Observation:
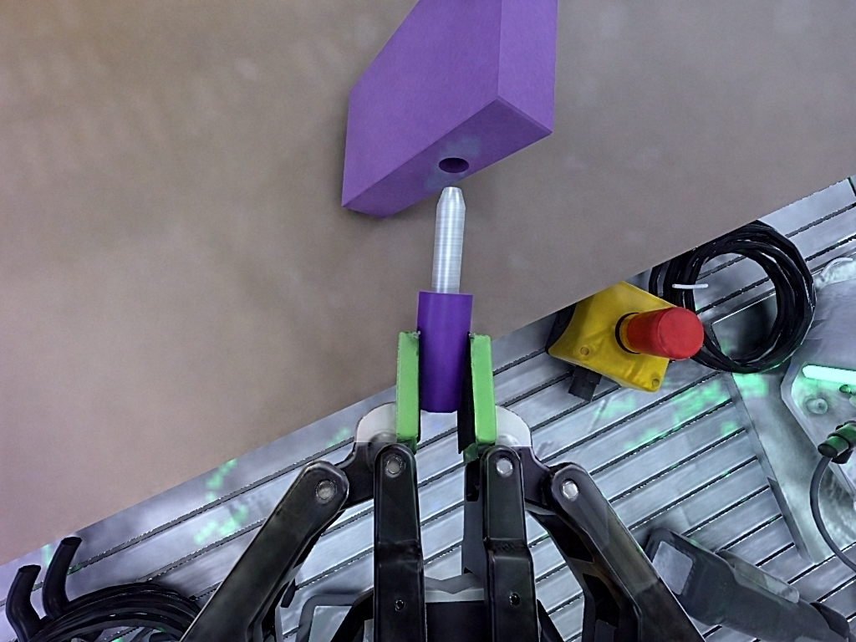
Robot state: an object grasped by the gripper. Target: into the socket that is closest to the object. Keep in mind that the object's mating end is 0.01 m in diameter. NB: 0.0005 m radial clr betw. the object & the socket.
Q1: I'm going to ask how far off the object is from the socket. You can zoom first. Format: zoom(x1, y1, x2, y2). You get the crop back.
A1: zoom(350, 110, 530, 290)
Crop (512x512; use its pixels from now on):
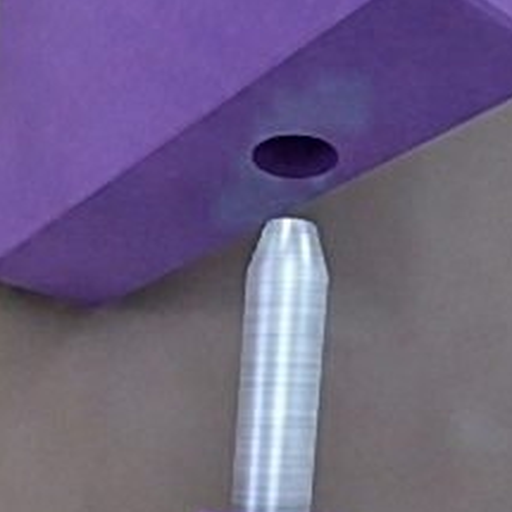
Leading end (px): (291, 224)
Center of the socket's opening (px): (295, 157)
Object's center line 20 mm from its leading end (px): (279, 389)
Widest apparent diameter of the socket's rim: 87 px
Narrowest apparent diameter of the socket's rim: 44 px
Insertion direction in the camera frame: [0.06, -1.00, 0.06]
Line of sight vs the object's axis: 75.7°
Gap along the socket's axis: 9.7 mm
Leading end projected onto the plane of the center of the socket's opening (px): (295, 147)
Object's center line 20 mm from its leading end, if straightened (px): (282, 384)
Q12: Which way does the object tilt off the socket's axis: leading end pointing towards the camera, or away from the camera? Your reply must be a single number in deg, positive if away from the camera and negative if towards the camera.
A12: -9.9
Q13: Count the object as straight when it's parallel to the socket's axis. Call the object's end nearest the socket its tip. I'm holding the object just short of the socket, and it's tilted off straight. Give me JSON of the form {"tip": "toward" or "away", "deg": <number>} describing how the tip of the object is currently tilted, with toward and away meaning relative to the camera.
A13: {"tip": "toward", "deg": 9.9}
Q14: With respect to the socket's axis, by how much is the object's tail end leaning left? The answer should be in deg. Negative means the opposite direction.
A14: 1.1
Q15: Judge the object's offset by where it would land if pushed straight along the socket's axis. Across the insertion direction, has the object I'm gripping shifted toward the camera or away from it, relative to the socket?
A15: It has shifted toward the camera.
